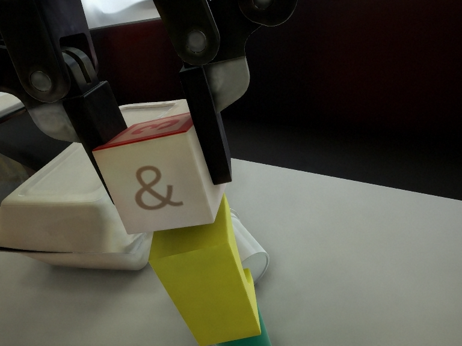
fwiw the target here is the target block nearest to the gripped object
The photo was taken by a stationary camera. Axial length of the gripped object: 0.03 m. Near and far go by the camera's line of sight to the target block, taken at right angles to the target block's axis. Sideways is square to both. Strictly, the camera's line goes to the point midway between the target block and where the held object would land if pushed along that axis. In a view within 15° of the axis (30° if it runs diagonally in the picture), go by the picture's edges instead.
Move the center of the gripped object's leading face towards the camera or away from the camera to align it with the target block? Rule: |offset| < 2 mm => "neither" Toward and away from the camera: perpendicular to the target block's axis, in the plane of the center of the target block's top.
neither

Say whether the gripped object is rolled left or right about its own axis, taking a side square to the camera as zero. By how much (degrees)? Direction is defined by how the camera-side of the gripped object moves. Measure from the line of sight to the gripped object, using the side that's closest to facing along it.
Left, 24°

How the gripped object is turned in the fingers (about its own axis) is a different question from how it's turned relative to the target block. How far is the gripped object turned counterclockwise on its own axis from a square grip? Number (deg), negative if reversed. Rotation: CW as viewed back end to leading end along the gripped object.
-7

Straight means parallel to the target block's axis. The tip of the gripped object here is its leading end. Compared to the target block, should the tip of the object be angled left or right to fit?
Right.

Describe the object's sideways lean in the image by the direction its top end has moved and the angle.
Right, 4°

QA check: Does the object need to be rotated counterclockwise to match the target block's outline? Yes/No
Yes

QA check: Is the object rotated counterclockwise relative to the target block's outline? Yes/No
No

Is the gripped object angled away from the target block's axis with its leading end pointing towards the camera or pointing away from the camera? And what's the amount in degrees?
Towards, 12°

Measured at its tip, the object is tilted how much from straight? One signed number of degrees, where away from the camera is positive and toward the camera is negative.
-12°
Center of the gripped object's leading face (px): (182, 206)
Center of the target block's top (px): (189, 222)
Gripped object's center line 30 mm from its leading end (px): (155, 127)
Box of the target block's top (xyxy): [146, 190, 229, 261]
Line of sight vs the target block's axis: 50°
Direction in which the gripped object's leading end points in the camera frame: [0.23, 0.90, 0.37]
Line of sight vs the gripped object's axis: 65°
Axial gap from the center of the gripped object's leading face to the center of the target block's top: 8.0 mm
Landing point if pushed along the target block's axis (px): (189, 222)
